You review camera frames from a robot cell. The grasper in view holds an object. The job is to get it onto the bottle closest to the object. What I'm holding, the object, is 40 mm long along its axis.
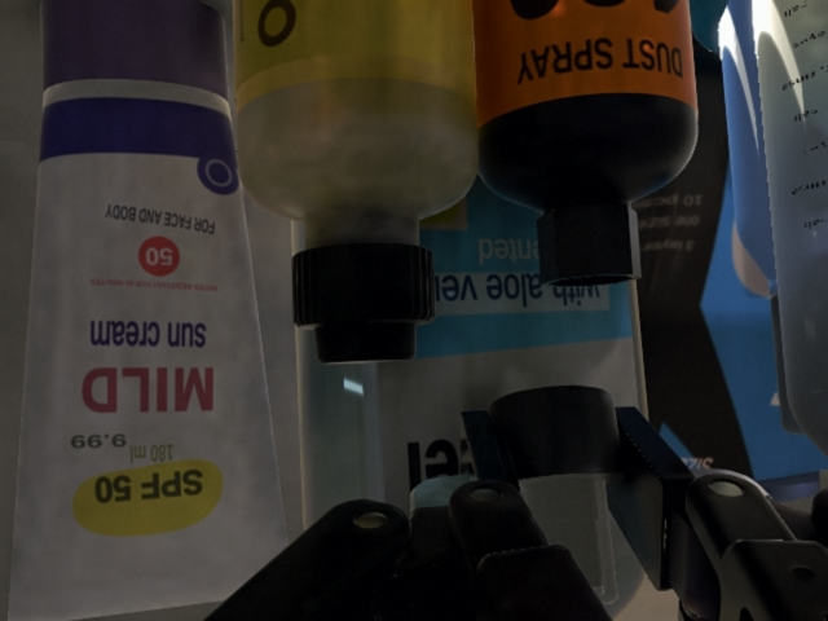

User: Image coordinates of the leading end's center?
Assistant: [549, 401]
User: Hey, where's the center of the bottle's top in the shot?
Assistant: [590, 281]
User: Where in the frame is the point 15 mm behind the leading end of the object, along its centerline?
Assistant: [558, 472]
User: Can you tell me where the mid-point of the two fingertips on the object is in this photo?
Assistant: [543, 449]
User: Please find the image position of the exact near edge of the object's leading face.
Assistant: [544, 385]
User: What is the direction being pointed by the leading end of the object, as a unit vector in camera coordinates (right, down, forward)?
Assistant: [-0.06, -0.93, 0.36]
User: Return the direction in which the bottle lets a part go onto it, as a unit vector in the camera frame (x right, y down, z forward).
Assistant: [-0.05, -0.99, 0.09]
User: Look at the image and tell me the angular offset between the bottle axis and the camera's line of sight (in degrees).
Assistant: 83
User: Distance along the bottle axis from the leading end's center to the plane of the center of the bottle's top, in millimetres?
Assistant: 25 mm
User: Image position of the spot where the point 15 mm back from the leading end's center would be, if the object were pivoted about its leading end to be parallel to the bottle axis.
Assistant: [553, 473]
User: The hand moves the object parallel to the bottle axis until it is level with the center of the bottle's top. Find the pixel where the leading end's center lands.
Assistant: [541, 284]
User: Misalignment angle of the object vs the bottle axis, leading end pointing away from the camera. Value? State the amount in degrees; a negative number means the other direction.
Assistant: +16
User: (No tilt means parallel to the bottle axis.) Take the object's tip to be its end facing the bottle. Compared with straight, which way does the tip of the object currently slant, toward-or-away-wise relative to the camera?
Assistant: Away from the camera
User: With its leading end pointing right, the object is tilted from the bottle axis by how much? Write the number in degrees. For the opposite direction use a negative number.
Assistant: -4
